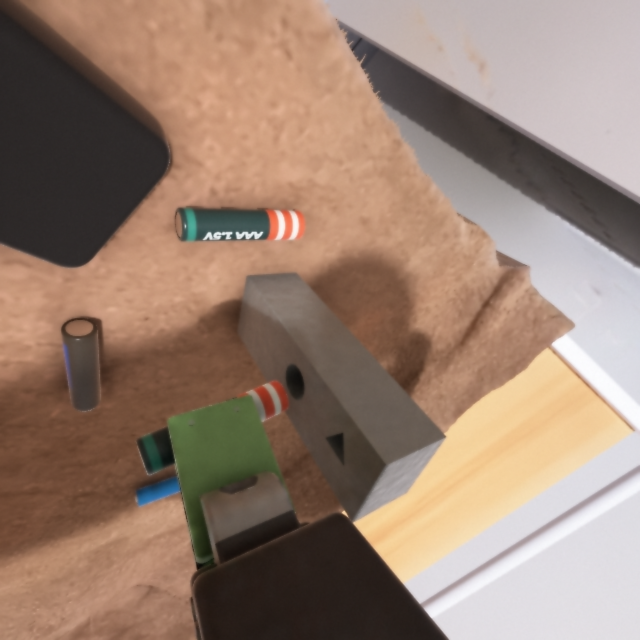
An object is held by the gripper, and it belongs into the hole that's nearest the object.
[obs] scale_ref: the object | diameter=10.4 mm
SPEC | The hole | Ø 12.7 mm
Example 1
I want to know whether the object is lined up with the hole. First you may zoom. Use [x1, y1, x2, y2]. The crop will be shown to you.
[230, 330, 330, 430]
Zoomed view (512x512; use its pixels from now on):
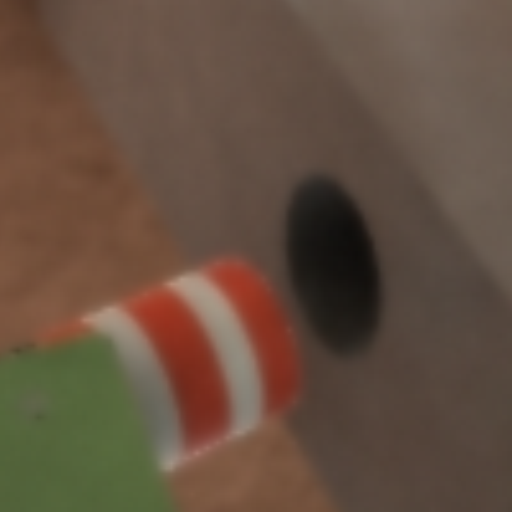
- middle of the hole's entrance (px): [331, 266]
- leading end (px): [276, 325]
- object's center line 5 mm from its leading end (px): [207, 356]
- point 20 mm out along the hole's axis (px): [53, 336]
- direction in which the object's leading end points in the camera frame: [0.81, -0.28, 0.52]
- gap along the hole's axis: 7 mm
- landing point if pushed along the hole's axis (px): [365, 301]

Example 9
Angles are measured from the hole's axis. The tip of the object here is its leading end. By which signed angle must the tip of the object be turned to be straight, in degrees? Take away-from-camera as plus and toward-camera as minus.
+3.5°

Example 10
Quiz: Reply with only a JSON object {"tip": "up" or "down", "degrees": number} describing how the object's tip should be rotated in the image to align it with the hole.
{"tip": "down", "degrees": 8.7}

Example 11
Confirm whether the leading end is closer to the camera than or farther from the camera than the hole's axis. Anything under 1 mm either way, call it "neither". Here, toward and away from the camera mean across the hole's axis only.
closer
